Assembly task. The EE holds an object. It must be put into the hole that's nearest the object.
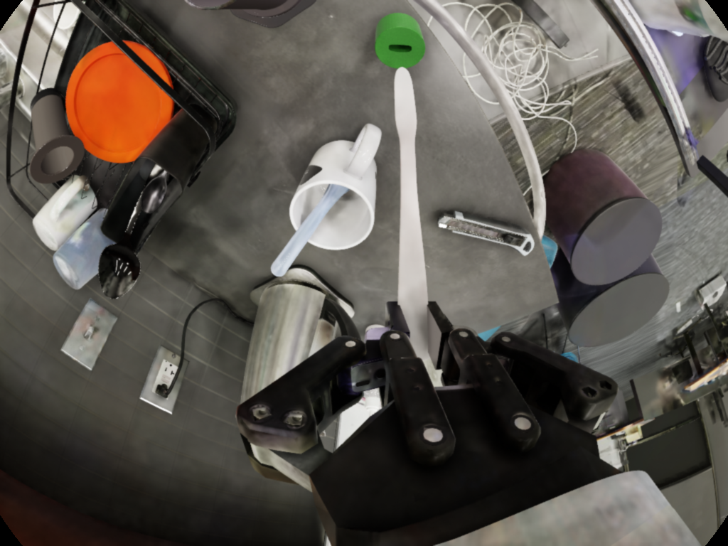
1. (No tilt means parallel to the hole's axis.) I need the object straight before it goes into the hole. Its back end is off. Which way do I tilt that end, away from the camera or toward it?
Toward the camera.

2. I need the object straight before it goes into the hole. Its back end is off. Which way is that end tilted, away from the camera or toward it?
Away from the camera.

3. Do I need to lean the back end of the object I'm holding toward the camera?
Yes.

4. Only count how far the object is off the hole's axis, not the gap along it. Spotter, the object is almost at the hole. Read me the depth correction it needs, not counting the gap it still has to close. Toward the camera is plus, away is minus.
+4.3 mm
